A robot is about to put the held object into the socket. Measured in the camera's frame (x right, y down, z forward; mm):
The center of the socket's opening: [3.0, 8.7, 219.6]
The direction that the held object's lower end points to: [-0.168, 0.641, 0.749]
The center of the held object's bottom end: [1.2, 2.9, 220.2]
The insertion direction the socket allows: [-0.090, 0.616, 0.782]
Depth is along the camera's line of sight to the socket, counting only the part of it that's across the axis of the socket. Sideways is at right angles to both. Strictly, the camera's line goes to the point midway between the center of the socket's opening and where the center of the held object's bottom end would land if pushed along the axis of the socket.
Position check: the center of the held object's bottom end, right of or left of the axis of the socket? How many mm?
Left, 3 mm

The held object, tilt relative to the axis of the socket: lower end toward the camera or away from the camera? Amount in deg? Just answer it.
Toward, 2.9°

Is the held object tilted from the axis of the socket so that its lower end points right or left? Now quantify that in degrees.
Left, 4.2°

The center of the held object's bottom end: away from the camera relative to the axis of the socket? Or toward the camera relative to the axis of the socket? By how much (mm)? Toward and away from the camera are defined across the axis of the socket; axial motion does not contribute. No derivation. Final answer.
Away, 5 mm
